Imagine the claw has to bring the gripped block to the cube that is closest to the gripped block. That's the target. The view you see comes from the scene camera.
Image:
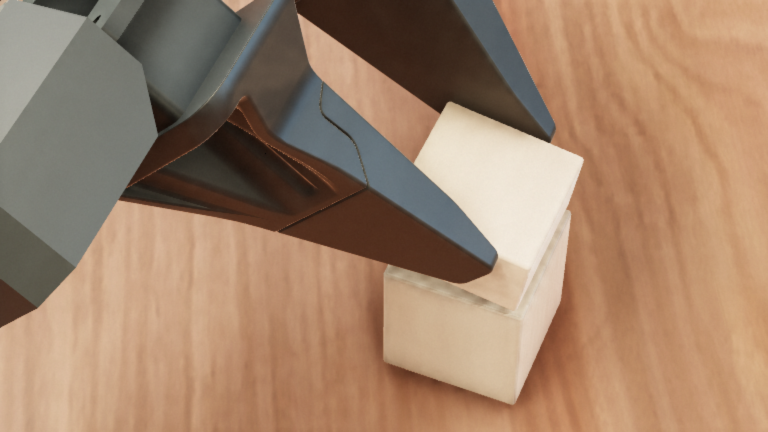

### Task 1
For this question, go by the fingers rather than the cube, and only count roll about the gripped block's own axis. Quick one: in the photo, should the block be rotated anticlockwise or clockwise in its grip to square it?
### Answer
It should be rotated anticlockwise in its grip.

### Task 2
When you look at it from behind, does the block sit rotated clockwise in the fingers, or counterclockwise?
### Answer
clockwise

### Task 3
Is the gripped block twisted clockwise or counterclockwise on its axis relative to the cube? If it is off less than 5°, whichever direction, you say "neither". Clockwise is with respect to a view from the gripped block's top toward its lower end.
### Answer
neither

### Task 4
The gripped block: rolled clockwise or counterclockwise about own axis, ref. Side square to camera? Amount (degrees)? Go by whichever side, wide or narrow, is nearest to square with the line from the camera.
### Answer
clockwise, 9°

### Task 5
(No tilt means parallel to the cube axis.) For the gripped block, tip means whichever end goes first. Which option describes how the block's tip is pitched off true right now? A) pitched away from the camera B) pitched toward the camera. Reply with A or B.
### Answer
A

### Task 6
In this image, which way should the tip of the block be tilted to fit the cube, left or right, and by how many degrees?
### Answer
Right, 8 degrees

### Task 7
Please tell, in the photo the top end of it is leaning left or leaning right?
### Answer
right
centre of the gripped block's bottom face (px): (475, 228)
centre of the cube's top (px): (477, 240)
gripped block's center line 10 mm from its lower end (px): (483, 198)
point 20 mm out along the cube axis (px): (480, 173)
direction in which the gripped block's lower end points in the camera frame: [-0.12, 0.57, 0.81]
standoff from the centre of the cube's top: 4 mm
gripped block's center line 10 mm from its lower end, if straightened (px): (476, 194)
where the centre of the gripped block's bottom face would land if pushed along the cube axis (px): (474, 241)
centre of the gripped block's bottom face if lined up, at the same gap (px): (478, 227)
